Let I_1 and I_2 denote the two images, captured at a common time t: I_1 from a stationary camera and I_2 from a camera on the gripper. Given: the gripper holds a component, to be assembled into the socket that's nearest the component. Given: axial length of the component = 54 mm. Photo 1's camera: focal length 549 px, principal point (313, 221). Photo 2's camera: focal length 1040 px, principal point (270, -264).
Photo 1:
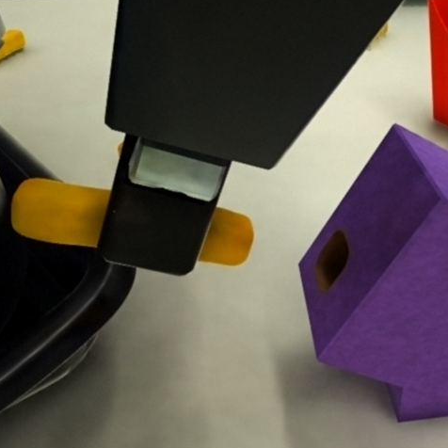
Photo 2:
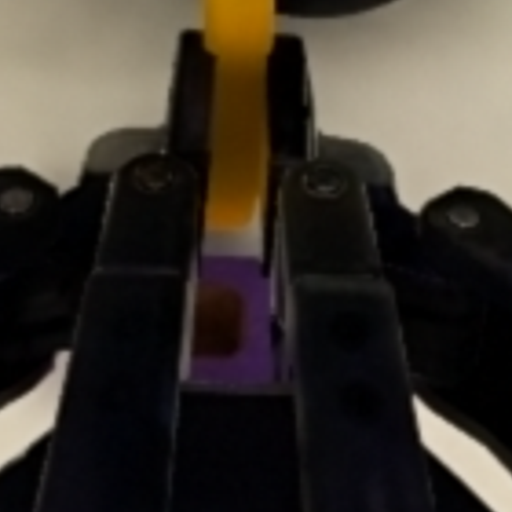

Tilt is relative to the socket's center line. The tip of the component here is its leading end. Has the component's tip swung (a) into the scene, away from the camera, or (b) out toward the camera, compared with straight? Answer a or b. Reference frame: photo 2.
b
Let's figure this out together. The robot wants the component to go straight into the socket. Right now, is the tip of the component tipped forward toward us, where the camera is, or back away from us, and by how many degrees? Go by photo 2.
Forward toward us, 14 degrees.
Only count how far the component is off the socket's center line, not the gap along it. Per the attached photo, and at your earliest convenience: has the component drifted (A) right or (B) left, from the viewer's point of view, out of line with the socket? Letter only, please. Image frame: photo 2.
A
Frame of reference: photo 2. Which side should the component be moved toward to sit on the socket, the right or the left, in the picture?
left
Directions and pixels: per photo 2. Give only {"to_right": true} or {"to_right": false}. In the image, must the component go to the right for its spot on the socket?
{"to_right": false}
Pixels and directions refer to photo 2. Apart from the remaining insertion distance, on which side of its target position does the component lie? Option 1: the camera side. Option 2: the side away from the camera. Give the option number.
2
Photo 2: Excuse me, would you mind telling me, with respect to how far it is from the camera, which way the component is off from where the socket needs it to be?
Too far from the camera
